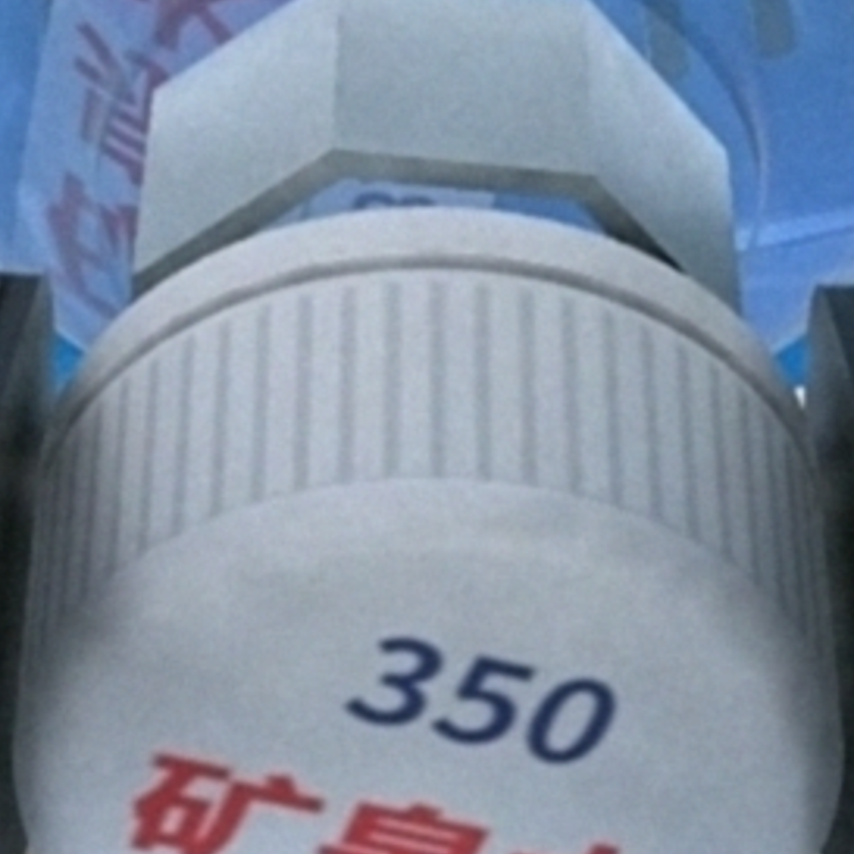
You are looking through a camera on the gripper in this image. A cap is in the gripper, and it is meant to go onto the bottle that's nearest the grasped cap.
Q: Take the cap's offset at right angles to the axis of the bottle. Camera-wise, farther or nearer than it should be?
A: Farther
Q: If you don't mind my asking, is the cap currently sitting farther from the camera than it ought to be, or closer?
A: farther
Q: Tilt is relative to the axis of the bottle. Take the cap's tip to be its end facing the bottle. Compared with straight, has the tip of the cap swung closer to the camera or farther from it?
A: closer
